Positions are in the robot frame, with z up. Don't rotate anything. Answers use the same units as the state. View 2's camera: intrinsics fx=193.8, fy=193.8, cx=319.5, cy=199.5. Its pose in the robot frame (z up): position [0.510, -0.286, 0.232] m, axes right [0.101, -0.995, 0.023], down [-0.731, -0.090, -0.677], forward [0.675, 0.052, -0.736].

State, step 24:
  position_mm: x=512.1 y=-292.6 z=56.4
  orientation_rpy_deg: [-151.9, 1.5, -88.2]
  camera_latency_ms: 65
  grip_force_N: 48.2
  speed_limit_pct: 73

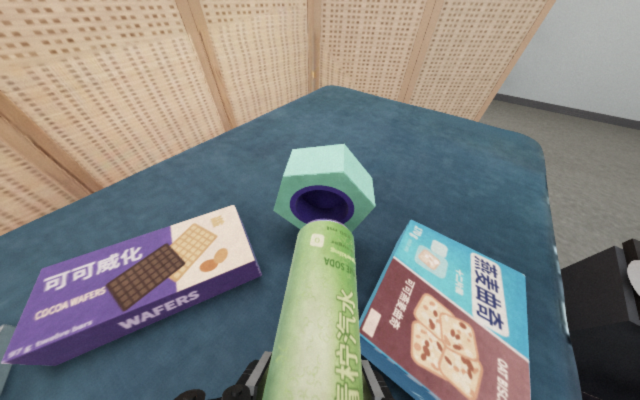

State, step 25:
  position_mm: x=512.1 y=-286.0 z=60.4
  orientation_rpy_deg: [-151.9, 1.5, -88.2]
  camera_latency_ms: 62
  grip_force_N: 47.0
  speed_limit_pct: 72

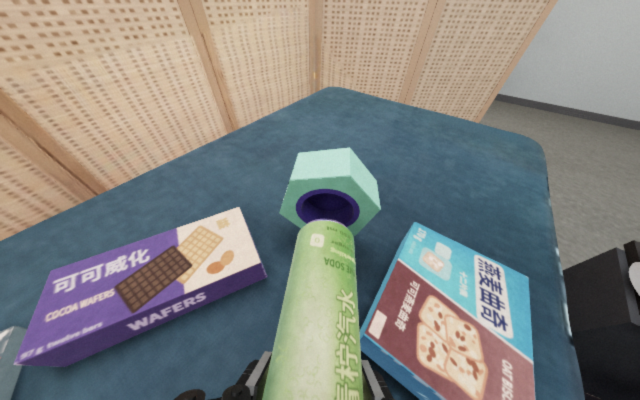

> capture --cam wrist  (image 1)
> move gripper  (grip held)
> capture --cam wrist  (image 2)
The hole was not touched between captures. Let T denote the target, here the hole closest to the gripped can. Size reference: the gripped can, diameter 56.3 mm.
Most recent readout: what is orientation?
[-151.9, 1.5, -88.2]
